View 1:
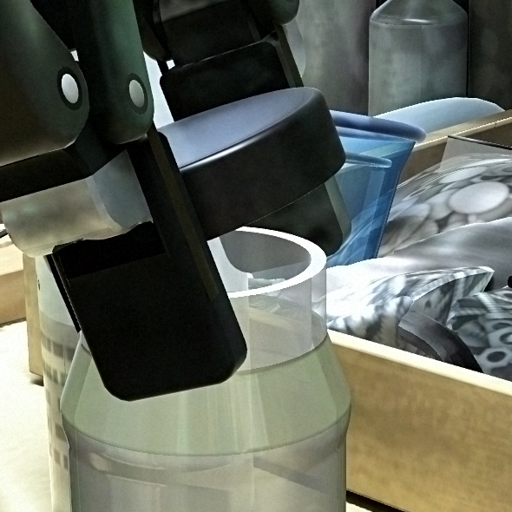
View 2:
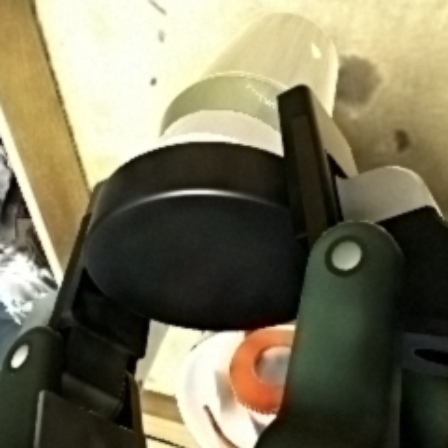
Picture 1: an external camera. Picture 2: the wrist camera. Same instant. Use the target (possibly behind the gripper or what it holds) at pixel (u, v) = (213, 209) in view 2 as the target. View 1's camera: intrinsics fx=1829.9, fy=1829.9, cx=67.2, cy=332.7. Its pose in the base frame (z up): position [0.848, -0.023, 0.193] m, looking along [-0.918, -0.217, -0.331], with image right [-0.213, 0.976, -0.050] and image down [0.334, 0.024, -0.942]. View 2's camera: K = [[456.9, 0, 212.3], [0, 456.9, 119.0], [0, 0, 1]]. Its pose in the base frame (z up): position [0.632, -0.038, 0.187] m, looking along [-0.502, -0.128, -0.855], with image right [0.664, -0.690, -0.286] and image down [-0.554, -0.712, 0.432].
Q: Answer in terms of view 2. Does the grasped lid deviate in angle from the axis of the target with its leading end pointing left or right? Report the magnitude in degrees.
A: Left, 17°

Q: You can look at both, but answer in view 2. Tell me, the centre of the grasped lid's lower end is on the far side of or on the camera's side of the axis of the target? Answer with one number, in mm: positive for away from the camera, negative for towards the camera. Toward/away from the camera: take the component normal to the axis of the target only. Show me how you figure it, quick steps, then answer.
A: View 2: leading end at (215, 226), target at (213, 209)
View 1: leading end at (195, 212), target at (200, 260)
Let g be the gap along the axis, d the offset away from view 2's camera, and s the offset to the right in view 2
s ≈ 1.8 mm
In view 2 it looks 2.9 mm out along the axis: 0.65 g + 0.76 d - 0.01 s = 2.9
In view 1 it looks 7.6 mm out along the axis: 0.96 g + 0.29 d - 0.08 s = 7.6
Solving: g = 9.3 mm, d = -4.1 mm
Answer: -4.1

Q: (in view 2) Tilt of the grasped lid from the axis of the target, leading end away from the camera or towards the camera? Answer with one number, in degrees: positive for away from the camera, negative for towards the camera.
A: -10

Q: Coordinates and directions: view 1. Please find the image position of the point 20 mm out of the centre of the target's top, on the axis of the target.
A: (197, 139)

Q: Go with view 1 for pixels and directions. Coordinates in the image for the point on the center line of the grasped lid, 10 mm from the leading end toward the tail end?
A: (173, 153)

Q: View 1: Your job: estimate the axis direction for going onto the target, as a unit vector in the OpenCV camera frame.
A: [0.05, 0.94, 0.33]

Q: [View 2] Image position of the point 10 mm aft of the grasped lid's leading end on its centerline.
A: (212, 268)

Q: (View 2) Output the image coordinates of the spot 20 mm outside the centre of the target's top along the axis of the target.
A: (184, 271)

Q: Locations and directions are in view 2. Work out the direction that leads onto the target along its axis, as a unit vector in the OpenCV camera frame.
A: [0.29, -0.43, 0.86]

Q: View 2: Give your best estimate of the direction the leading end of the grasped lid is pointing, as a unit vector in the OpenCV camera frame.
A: [0.06, -0.66, 0.75]

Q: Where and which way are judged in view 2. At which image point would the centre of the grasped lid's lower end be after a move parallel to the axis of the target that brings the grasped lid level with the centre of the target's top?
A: (226, 200)

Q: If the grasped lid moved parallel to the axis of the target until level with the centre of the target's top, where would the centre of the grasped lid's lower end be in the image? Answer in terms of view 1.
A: (197, 268)
